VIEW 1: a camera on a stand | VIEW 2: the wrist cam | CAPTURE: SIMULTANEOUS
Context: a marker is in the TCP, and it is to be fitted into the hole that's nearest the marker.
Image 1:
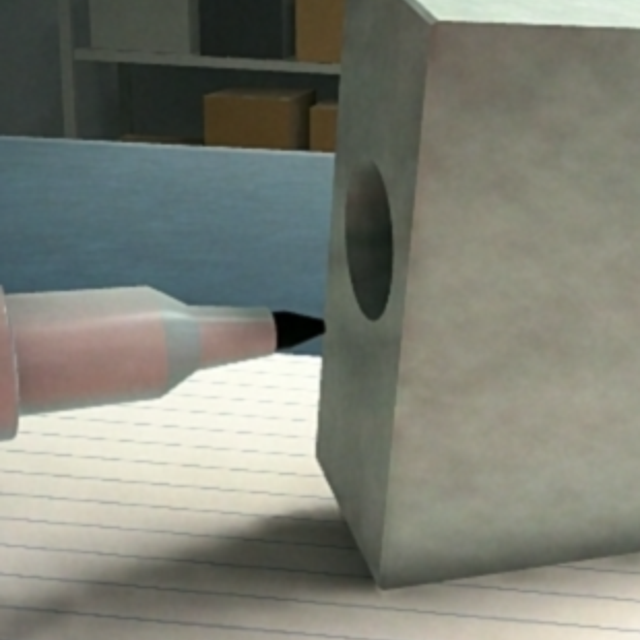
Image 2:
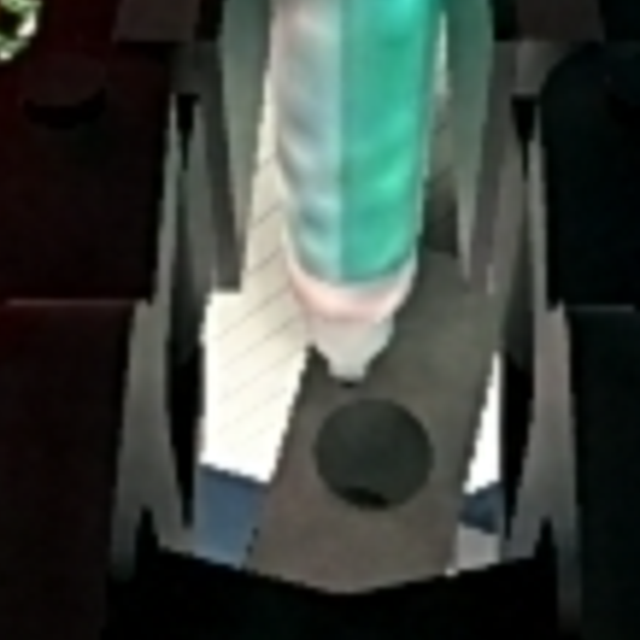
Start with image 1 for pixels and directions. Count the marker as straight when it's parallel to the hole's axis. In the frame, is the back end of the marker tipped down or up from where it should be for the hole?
down
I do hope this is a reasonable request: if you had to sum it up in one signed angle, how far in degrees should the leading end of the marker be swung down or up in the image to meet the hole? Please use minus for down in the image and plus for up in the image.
-2°
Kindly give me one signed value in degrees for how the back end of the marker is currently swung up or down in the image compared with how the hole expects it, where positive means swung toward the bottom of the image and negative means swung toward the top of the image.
+2°
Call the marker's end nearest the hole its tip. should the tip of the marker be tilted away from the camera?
no
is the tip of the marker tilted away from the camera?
yes
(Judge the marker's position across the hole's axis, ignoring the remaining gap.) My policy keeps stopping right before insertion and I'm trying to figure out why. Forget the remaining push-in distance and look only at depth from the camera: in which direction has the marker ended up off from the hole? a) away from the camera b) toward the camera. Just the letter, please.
b
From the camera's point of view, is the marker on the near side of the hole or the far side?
The near side.
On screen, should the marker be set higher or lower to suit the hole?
higher
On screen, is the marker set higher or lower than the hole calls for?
lower
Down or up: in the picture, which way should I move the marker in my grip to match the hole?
up
